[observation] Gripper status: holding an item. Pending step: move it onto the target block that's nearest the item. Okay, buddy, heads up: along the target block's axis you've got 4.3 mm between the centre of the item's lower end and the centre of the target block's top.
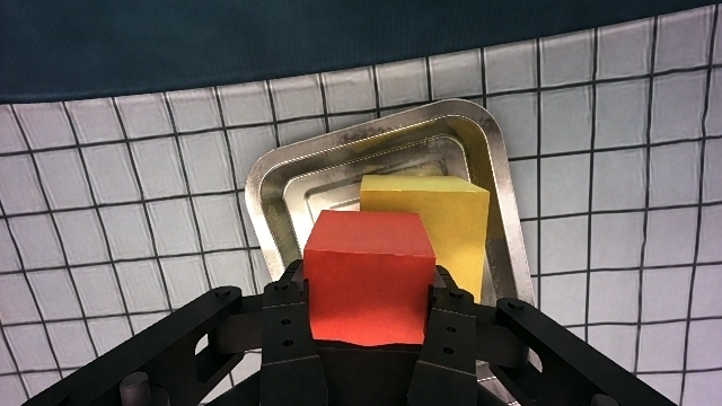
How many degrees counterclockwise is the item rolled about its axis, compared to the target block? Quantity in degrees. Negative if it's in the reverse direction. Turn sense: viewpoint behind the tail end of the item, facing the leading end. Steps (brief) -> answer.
Across its leading end, its midline runs from (321, 252) to (415, 255)
Matched to the target block, that would run from (321, 252) to (415, 254)
So it's rolled about 1° clockwise
Answer: -1

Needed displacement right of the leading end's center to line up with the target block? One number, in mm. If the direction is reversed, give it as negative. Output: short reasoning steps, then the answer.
Leading end at (368, 253), target block at (421, 252)
Gap along the axis ≈ 4.3 mm
Pushed straight on, it lands at (368, 251)
Its miss has a component of 51.6 px left
Scale that way ≈ 1.82 px/mm
Offset = 51.6 / 1.82 = 28.4 mm
Answer: 28.4

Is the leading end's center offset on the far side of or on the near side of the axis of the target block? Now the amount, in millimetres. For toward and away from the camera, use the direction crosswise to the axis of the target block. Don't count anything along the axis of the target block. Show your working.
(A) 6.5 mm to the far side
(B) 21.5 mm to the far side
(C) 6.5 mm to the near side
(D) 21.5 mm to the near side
Leading end at (368, 253), target block at (421, 252)
Gap along the axis ≈ 4.3 mm
Pushed straight on, it lands at (368, 251)
Its miss has a component of 11.2 px to the near side
Scale that way ≈ 1.73 px/mm
Offset = 11.2 / 1.73 = 6.5 mm
Answer: C

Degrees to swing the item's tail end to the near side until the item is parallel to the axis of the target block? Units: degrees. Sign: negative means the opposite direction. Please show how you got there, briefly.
Leading end at (368, 253)
30 mm back along its center line: (367, 284)
If it were straight, that would be at (367, 277)
The difference has a component of 6.8 px to the far side
At about 2.1 px/mm, that's 6.8 / 2.1 = 3.2 mm
Its tail end leans asin(3.2 / 30) = 6° that way, so its leading end points to the near side
Answer: 6

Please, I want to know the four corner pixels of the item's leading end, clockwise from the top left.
(321, 209), (419, 212), (412, 295), (322, 291)

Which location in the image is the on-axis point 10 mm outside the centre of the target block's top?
(424, 259)

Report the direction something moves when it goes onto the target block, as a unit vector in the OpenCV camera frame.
[0.03, -0.20, 0.98]

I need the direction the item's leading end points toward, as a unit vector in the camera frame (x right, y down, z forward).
[0.03, -0.31, 0.95]

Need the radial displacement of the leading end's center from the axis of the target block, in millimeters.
29.0 mm
